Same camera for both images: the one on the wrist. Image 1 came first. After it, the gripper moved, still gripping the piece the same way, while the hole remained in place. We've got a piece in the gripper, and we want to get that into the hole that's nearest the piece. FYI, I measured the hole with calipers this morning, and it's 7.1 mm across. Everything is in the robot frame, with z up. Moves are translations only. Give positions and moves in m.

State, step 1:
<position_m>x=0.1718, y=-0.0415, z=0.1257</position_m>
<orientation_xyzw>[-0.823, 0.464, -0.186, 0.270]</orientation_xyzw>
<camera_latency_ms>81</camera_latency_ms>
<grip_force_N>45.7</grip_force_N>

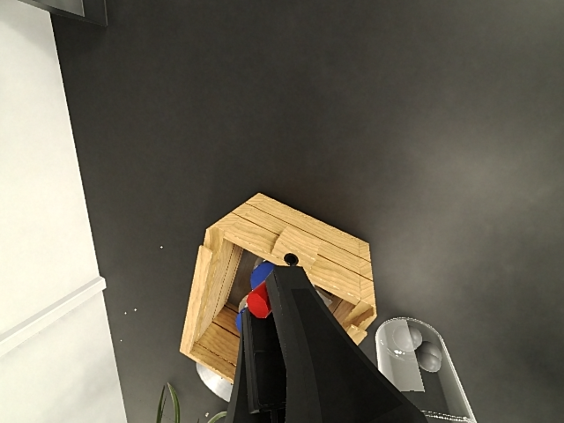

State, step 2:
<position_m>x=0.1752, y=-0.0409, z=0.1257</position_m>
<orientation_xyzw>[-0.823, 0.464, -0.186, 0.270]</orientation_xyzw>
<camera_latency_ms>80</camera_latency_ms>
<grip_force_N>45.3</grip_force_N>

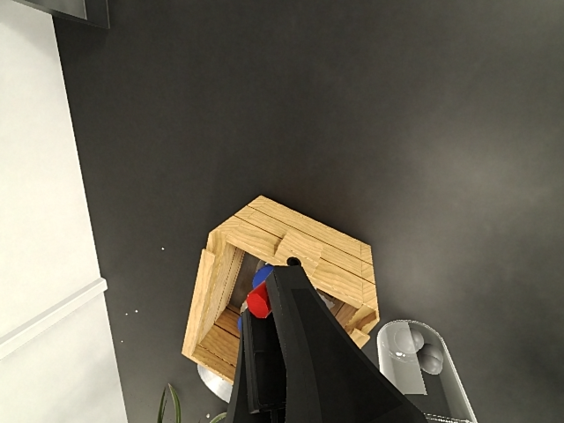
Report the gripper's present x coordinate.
0.1752
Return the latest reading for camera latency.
80 ms
